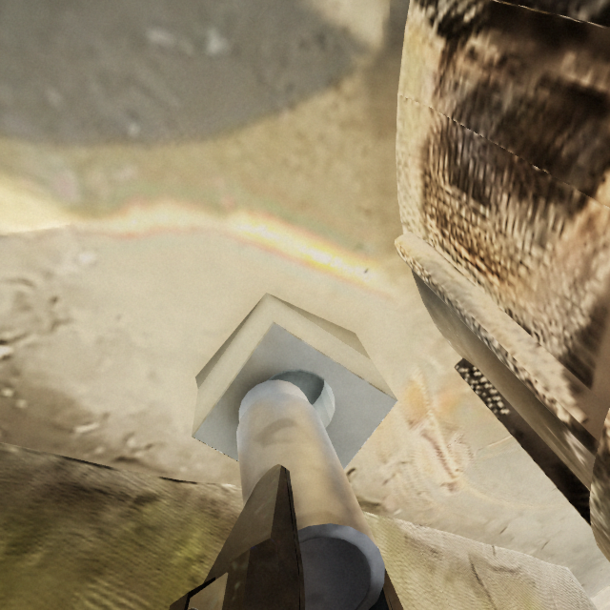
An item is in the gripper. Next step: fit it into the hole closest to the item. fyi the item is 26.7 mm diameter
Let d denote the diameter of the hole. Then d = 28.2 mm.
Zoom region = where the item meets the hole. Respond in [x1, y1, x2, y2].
[140, 270, 480, 610]
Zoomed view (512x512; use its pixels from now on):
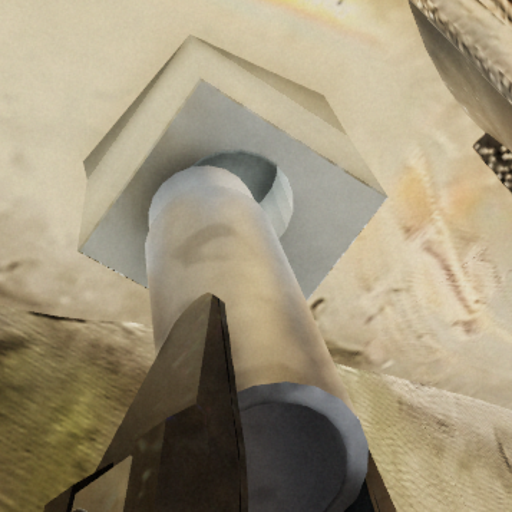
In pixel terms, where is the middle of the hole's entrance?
x=232, y=207
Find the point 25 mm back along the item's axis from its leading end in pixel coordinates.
x=216, y=271
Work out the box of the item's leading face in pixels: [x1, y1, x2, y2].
[148, 165, 254, 263]
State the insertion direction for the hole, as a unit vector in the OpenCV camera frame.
[-0.13, -0.28, 0.95]
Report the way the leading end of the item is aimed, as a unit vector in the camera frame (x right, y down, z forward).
[-0.17, -0.24, 0.96]
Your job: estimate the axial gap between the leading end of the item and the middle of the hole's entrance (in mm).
2.8
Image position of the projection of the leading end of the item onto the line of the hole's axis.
x=233, y=212
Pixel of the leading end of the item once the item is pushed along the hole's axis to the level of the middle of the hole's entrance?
x=201, y=209
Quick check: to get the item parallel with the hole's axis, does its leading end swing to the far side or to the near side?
Near side
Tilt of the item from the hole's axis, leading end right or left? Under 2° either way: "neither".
Left
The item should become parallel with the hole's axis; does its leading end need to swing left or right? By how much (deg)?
2.7° right
